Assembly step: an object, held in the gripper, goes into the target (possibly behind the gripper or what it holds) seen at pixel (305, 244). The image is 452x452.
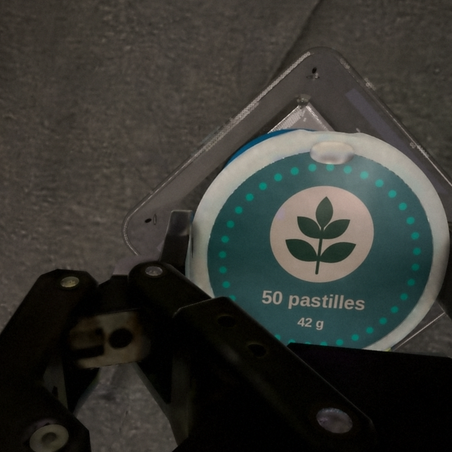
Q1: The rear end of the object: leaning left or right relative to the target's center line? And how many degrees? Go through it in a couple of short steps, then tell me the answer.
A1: Leading end at (315, 254)
10 mm back along its center line: (321, 267)
If it were straight, that would be at (318, 262)
The difference has a component of 2.8 px right
At about 3.56 px/mm, that's 2.8 / 3.56 = 0.8 mm
Its rear end leans asin(0.8 / 10) = 5° that way, so its leading end points left
Answer: Right, 5 degrees
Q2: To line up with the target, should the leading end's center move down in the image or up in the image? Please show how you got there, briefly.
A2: Leading end at (315, 254), target at (305, 244)
Gap along the axis ≈ 20.1 mm
Pushed straight in, it lands at (309, 240)
Its miss has a component of 3.9 px up in the image
Scale that way ≈ 2.82 px/mm
Offset = 3.9 / 2.82 = 1.4 mm
Answer: Down
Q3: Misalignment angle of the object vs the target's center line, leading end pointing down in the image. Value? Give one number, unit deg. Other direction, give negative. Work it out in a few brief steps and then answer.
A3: Leading end at (315, 254)
10 mm back along its center line: (321, 267)
If it were straight, that would be at (318, 262)
The difference has a component of 4.8 px down in the image
At about 3.38 px/mm, that's 4.8 / 3.38 = 1.4 mm
Its rear end leans asin(1.4 / 10) = 8° that way, so its leading end points up in the image
Answer: -8
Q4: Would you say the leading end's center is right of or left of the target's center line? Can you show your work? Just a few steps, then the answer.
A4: Leading end at (315, 254), target at (305, 244)
Gap along the axis ≈ 20.1 mm
Pushed straight in, it lands at (309, 240)
Its miss has a component of 3.4 px right
Scale that way ≈ 2.94 px/mm
Offset = 3.4 / 2.94 = 1.2 mm
Answer: Right
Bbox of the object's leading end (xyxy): [189, 129, 446, 362]
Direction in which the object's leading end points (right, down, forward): [0.06, -0.28, 0.96]
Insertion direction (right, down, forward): [0.14, -0.14, 0.98]
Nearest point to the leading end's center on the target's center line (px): (311, 258)
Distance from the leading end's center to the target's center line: 1.8 mm
